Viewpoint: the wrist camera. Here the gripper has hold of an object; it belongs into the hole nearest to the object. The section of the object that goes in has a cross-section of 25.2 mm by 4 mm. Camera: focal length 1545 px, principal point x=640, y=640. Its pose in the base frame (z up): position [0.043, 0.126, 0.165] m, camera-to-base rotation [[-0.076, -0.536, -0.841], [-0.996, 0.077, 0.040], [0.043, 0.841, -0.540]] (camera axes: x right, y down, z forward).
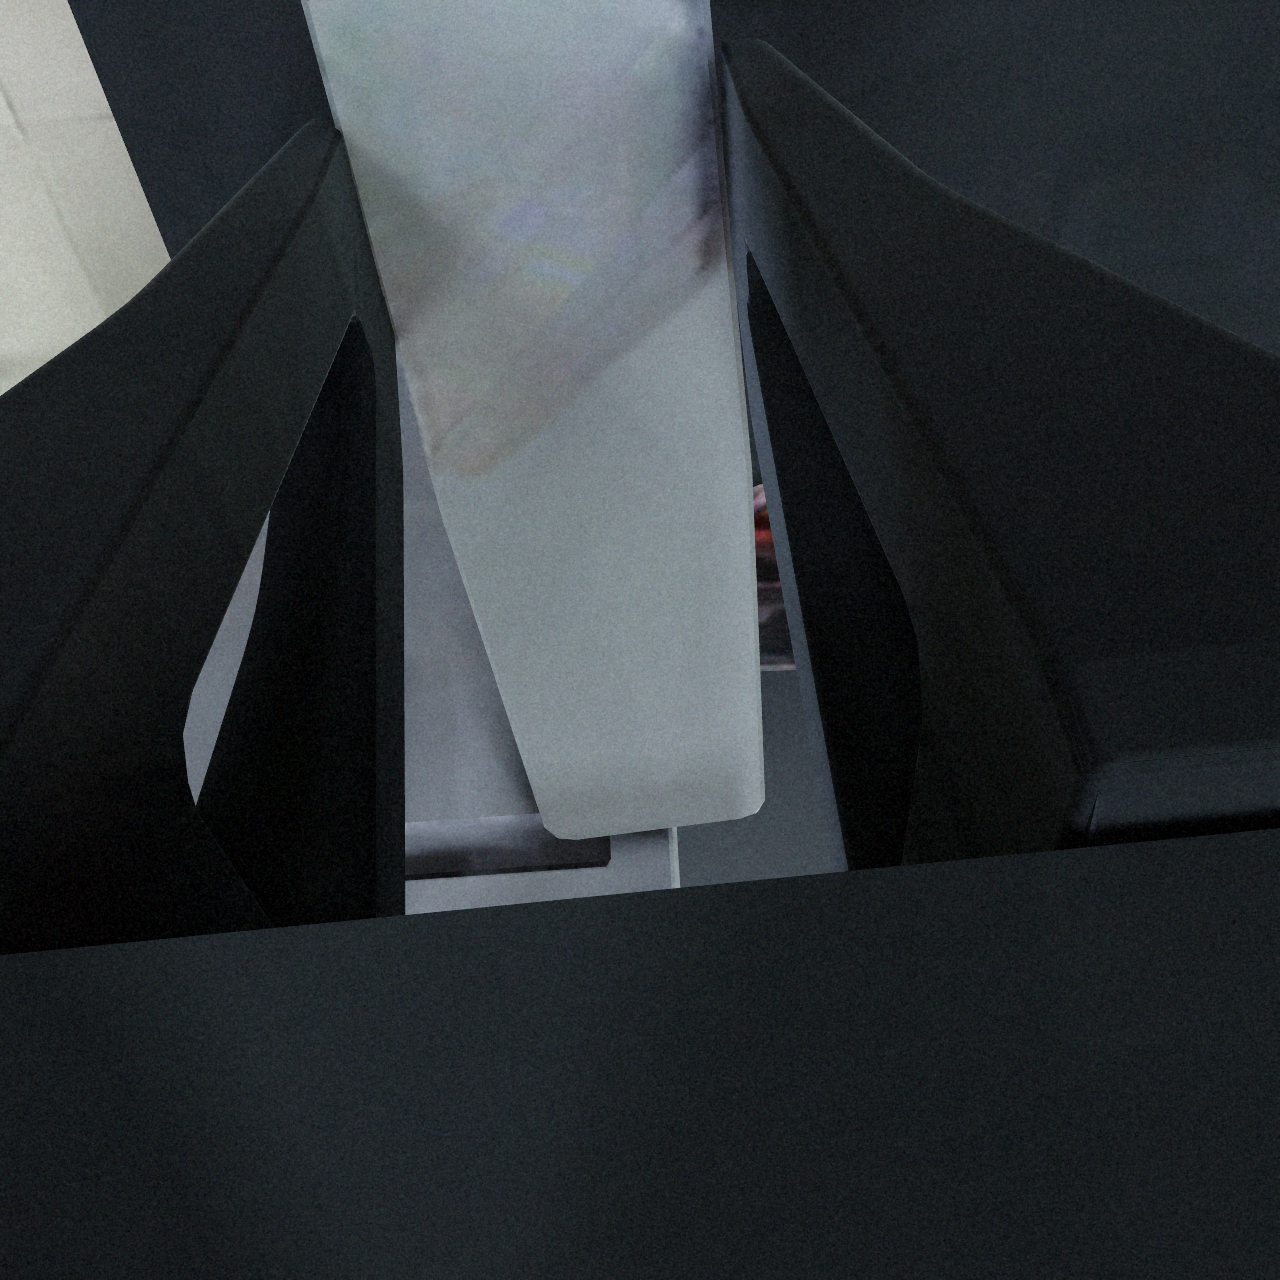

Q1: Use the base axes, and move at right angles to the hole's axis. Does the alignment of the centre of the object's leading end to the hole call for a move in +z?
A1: Yes
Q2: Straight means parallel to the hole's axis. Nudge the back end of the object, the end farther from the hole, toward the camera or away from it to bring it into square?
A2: Toward the camera
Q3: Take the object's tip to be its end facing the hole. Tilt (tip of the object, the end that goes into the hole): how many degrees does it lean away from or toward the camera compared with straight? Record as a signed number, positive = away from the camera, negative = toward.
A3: -7°
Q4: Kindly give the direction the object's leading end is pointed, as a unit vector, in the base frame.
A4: [-0.99, -0.01, 0.12]
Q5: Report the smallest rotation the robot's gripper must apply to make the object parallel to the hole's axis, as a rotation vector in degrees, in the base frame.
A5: [0, -7, -1]
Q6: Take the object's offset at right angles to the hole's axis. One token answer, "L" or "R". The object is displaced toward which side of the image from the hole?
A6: R
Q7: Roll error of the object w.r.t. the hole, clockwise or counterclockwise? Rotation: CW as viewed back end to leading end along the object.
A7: Counterclockwise
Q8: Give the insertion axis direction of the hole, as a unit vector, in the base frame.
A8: [-1.00, 0.00, 0.00]
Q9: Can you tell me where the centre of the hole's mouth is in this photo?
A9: x=486, y=845
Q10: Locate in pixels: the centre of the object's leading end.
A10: x=651, y=819
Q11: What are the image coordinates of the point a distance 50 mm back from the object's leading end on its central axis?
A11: x=602, y=510
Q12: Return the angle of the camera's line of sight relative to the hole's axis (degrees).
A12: 27°
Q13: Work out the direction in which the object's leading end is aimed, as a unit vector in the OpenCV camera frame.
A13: [0.09, 0.63, 0.77]
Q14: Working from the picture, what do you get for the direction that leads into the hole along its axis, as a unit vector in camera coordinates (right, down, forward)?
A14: [0.08, 0.54, 0.84]
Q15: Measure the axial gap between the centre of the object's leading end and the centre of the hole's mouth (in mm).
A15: 1.4 mm
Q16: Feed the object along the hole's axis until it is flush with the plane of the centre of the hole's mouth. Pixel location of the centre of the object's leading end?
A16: x=652, y=824
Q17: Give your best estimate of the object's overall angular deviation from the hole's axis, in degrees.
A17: 7°
